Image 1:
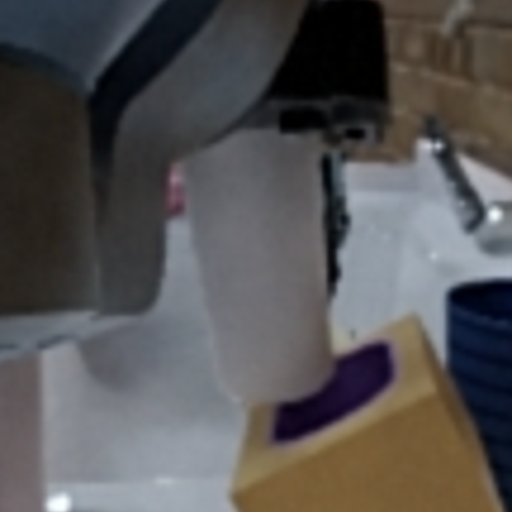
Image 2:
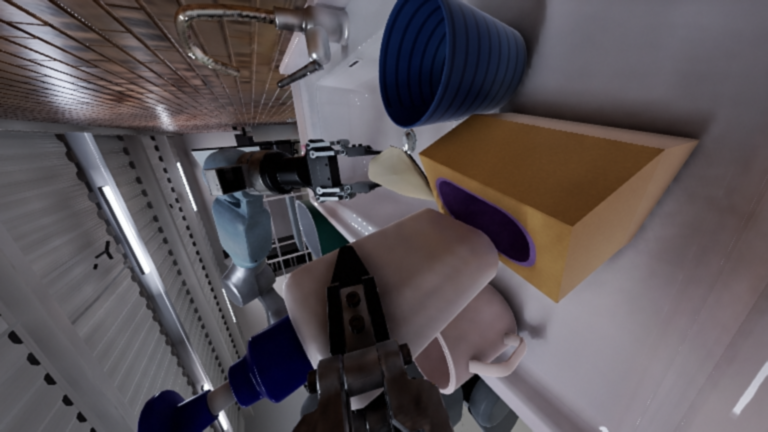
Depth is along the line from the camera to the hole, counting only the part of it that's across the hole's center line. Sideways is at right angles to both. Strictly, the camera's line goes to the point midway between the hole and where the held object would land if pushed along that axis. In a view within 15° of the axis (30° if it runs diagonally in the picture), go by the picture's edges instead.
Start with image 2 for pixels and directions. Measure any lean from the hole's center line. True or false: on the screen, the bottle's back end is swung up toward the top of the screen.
True
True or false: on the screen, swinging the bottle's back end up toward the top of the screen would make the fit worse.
True
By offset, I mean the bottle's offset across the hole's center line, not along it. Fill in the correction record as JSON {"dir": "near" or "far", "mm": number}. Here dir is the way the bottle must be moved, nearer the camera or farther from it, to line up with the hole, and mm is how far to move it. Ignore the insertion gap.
{"dir": "near", "mm": 16.0}
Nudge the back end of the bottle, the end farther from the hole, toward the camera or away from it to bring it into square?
Away from it
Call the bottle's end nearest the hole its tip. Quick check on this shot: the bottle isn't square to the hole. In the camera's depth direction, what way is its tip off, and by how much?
Away from the camera, 24.1°
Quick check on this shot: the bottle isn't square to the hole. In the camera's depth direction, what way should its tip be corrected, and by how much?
Toward the camera, 24.1°
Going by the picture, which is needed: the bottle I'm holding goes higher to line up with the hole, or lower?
higher
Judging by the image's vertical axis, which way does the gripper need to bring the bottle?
Up
